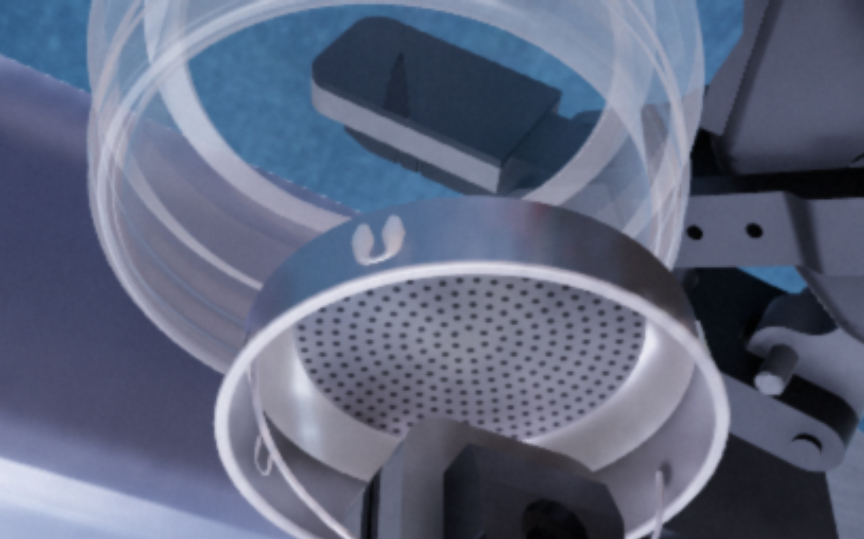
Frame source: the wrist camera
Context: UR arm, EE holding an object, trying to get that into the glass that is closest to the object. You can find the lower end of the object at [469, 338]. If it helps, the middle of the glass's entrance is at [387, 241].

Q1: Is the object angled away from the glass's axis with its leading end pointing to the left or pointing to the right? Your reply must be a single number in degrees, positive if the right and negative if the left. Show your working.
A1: Leading end at [469, 338]
10 mm back along its center line: [470, 411]
If it were straight, that would be at [468, 411]
The difference has a component of 2.8 px to the right
At about 9.77 px/mm, that's 2.8 / 9.77 = 0.3 mm
Its rear end leans asin(0.3 / 10) = 2° that way, so its leading end points to the left
So: -2
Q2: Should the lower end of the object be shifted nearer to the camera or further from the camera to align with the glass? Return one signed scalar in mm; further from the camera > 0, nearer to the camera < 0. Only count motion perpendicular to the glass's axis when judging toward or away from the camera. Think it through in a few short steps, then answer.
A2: Leading end at [469, 338], glass at [387, 241]
Gap along the axis ≈ 5.6 mm
Pushed straight in, it lands at [470, 300]
Its miss has a component of 55.2 px further from the camera
Scale that way ≈ 6.65 px/mm
Offset = 55.2 / 6.65 = 8.3 mm
So: -8.3
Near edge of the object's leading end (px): [482, 187]
